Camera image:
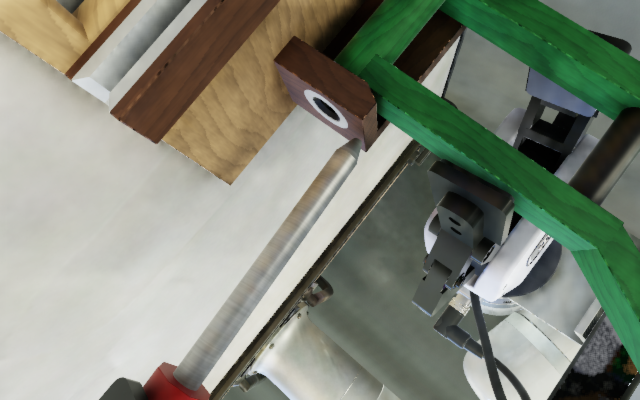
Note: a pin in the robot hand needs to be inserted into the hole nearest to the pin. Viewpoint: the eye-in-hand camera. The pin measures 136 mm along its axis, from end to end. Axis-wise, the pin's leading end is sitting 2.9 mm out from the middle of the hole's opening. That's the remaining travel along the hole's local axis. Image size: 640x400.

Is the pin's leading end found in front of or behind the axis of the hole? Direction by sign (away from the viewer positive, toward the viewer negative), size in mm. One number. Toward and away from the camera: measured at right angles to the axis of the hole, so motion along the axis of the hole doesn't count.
-6.1
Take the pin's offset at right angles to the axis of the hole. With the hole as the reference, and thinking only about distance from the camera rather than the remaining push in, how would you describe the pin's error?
Closer to the camera than the target
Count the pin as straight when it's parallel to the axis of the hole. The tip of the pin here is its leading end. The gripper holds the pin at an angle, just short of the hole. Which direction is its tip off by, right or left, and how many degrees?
Left, 3 degrees
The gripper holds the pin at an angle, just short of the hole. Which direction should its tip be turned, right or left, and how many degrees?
Right, 3 degrees
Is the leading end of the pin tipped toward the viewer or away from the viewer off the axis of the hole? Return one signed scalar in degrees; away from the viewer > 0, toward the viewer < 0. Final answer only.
11
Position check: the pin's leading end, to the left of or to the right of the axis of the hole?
right
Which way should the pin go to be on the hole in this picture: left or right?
left
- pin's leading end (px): (358, 140)
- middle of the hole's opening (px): (326, 109)
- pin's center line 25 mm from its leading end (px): (319, 194)
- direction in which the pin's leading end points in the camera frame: [0.56, -0.79, 0.24]
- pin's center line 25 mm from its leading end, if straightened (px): (314, 194)
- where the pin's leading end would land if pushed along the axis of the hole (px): (363, 134)
